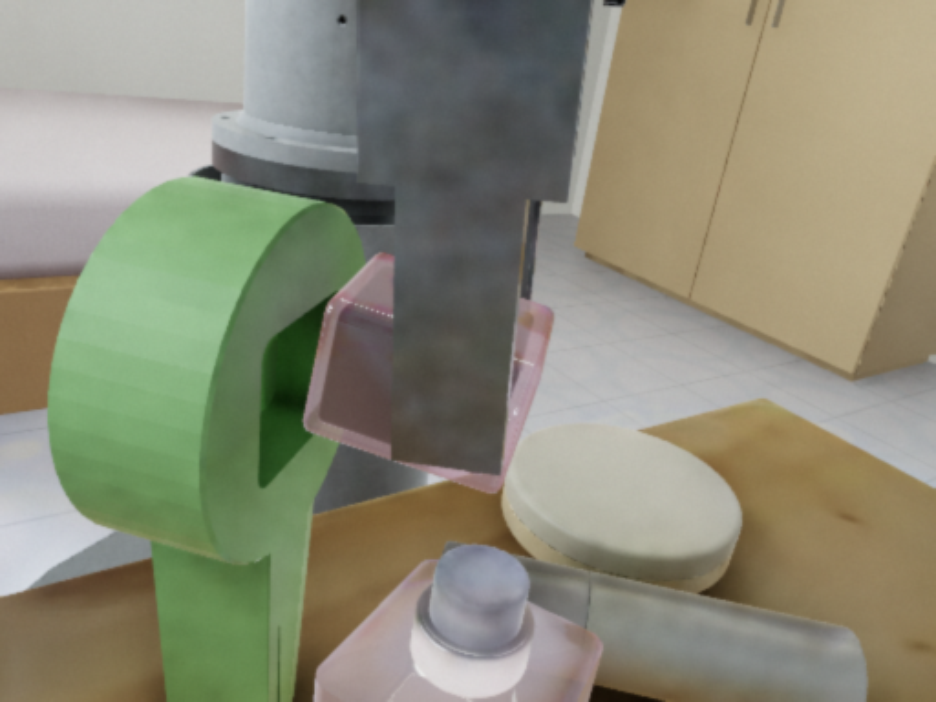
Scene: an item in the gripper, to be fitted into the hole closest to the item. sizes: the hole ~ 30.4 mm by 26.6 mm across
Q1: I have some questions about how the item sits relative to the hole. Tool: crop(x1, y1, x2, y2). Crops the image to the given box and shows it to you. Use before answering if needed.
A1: crop(80, 30, 610, 560)
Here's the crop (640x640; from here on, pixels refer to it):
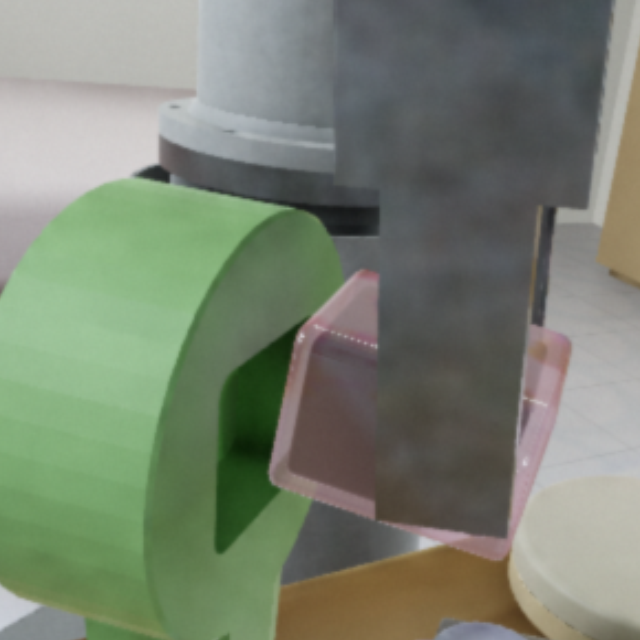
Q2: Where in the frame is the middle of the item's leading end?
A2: (314, 370)
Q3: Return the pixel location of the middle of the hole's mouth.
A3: (268, 428)
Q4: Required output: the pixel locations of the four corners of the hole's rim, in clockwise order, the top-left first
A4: (219, 380), (316, 309), (304, 464), (213, 563)
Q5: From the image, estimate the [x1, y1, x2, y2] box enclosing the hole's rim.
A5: [213, 309, 316, 563]
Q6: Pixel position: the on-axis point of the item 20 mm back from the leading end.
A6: (450, 415)
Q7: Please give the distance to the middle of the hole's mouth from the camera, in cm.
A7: 13.1 cm
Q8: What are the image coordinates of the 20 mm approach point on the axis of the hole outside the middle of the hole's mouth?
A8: (403, 461)
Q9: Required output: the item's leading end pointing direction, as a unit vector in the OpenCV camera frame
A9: [-0.95, -0.32, 0.05]
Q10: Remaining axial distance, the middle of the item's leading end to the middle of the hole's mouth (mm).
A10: 5.1 mm
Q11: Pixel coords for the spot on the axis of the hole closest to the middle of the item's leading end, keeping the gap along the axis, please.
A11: (302, 436)
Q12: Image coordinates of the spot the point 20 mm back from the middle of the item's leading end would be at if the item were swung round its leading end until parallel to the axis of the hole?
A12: (452, 401)
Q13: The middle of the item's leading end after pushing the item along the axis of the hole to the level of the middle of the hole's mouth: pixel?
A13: (281, 362)
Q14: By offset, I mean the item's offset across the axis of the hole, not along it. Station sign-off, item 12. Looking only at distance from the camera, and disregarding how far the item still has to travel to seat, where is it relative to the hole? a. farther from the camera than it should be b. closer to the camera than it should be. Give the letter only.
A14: b
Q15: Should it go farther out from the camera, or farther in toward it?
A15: Farther out from the camera, 1.6 mm.
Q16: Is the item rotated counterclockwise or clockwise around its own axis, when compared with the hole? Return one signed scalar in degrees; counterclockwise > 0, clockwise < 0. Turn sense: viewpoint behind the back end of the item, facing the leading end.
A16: 2
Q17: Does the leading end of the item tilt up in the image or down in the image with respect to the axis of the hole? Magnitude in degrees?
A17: 5° up
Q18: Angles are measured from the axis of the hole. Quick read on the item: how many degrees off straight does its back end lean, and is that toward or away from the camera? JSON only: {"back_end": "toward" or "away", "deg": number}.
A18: {"back_end": "away", "deg": 7}
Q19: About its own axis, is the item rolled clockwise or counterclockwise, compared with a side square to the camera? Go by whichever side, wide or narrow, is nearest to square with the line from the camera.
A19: counterclockwise
